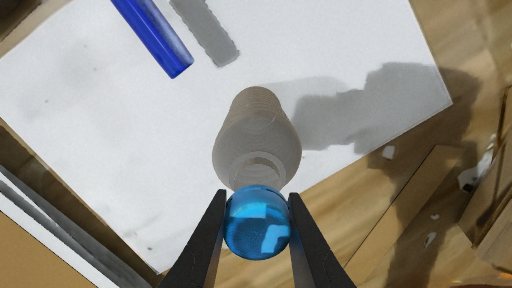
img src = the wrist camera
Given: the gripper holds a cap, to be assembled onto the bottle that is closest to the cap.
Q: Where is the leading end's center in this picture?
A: (256, 213)
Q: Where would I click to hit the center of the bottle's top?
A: (257, 185)
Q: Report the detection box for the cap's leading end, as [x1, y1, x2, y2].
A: [223, 184, 289, 240]
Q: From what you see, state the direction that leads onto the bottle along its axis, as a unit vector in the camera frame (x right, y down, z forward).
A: [-0.04, -0.35, 0.94]
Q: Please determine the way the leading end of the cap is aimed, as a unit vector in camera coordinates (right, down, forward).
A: [-0.04, -0.36, 0.93]
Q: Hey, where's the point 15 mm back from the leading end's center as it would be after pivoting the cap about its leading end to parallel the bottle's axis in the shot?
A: (258, 232)
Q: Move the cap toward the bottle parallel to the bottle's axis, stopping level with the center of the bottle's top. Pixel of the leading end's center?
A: (254, 189)
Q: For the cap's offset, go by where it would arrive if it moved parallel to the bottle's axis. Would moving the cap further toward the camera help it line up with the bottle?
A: Yes
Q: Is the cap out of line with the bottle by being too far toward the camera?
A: No
